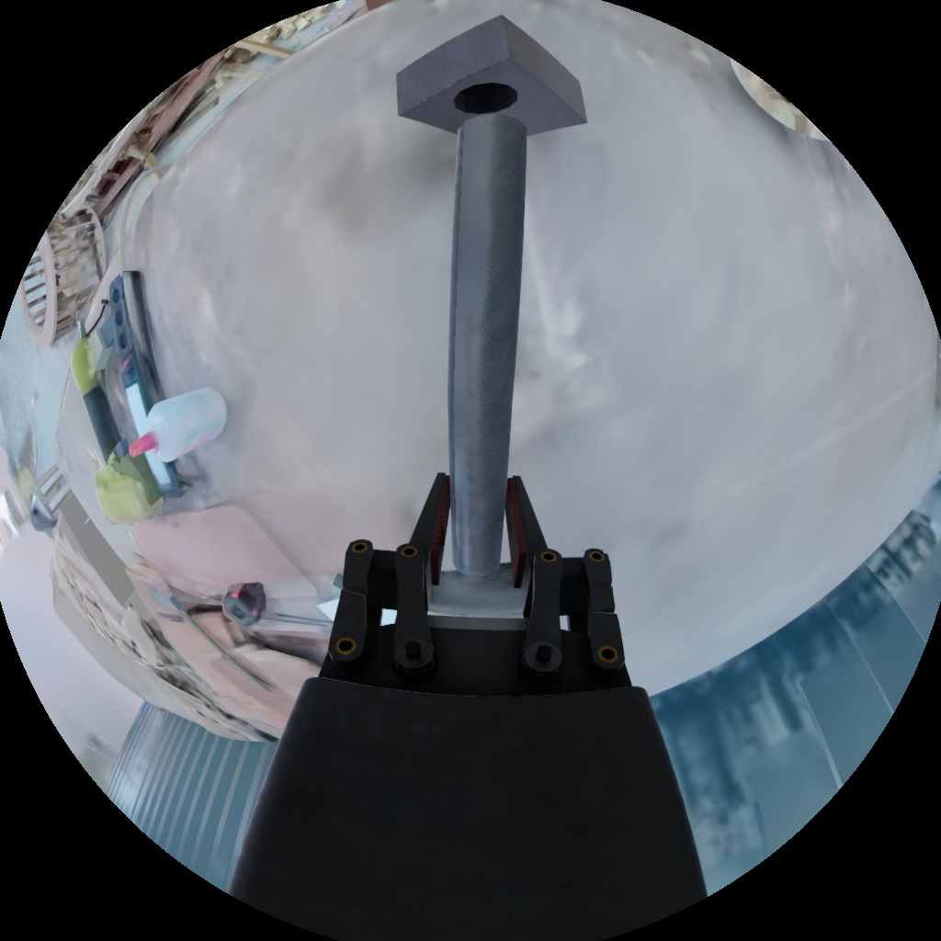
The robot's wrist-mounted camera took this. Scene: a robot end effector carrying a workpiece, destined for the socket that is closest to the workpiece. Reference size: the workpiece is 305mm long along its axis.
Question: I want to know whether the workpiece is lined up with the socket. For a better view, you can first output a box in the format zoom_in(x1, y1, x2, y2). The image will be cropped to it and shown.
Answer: zoom_in(320, 0, 710, 390)
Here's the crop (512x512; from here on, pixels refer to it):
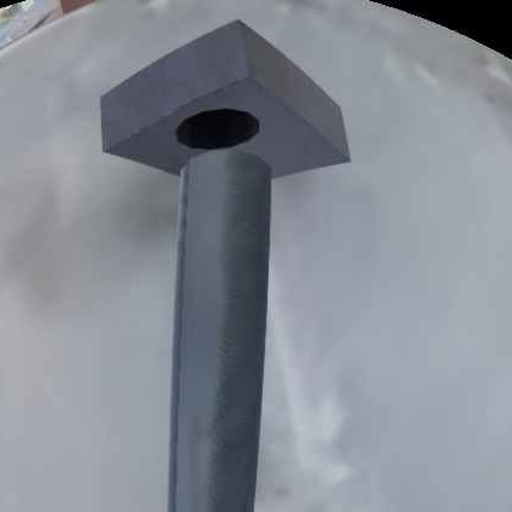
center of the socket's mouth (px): [217, 130]
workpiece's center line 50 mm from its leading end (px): [223, 272]
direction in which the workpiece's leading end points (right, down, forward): [0.03, -0.91, -0.41]
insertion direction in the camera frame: [-0.07, -0.88, -0.47]
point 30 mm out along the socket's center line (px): [222, 178]
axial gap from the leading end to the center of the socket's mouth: 37.3 mm
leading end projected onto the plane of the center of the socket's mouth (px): [218, 109]
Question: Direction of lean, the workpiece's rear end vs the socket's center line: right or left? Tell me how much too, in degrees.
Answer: left, 5 deg
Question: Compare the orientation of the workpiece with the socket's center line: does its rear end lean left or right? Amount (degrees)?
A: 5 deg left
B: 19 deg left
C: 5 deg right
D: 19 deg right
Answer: A
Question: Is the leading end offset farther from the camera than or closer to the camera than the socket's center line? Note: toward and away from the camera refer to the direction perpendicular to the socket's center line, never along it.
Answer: closer
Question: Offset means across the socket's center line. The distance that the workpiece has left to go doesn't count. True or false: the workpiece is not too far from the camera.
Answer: True
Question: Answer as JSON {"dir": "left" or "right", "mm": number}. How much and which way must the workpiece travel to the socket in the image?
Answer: {"dir": "left", "mm": 1.7}
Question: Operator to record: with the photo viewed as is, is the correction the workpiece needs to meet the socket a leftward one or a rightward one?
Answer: Leftward
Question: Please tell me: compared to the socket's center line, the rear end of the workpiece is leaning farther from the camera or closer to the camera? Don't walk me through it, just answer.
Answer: closer
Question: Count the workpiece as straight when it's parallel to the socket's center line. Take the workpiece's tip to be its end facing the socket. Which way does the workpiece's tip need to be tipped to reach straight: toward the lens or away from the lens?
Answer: Toward the lens, by 5°.
